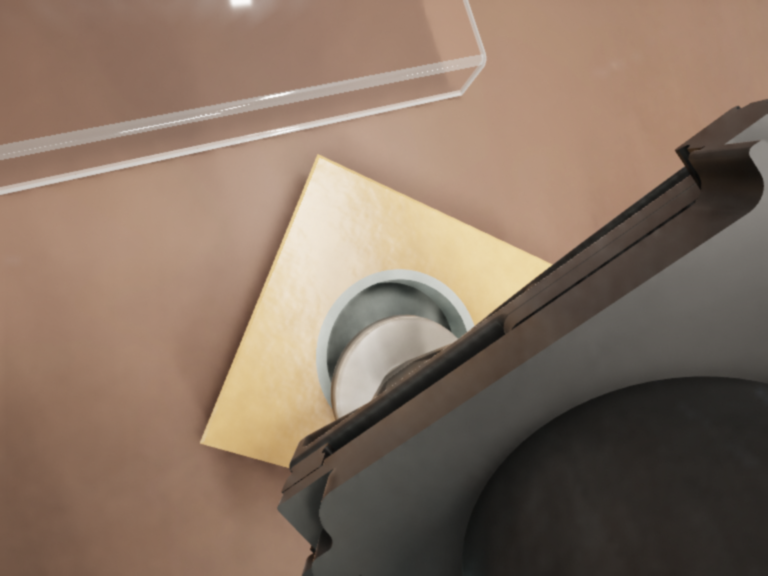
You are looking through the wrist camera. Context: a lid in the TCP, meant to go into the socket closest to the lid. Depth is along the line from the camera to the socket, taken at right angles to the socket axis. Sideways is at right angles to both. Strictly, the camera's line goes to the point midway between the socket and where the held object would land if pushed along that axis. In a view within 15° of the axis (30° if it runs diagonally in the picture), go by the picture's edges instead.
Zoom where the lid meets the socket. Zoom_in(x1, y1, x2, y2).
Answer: zoom_in(190, 160, 600, 570)
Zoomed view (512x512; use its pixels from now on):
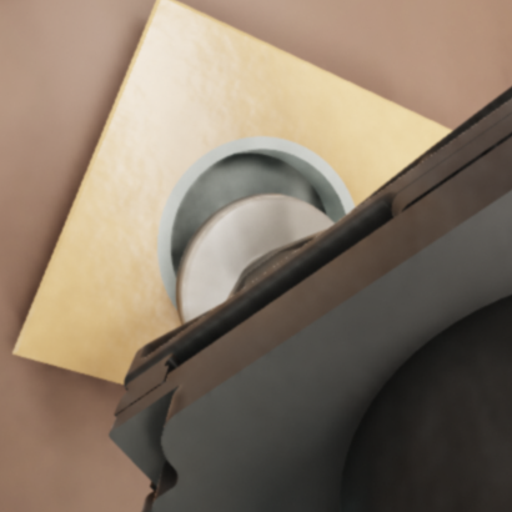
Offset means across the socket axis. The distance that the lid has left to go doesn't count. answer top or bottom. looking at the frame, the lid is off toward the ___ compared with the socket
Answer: bottom
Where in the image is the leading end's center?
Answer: (267,286)
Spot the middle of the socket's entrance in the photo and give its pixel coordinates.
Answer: (264,242)
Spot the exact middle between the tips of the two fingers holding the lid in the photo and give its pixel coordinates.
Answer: (282,288)
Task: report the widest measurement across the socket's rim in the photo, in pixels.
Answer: 191 px
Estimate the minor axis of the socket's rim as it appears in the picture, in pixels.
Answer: 178 px
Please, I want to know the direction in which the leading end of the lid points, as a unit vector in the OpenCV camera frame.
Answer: [-0.28, 0.05, 0.96]
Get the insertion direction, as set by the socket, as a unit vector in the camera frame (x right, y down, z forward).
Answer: [-0.28, 0.07, 0.96]
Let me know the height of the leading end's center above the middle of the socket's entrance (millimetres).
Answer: 4 mm
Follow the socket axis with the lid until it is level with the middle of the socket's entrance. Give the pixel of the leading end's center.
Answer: (263,284)
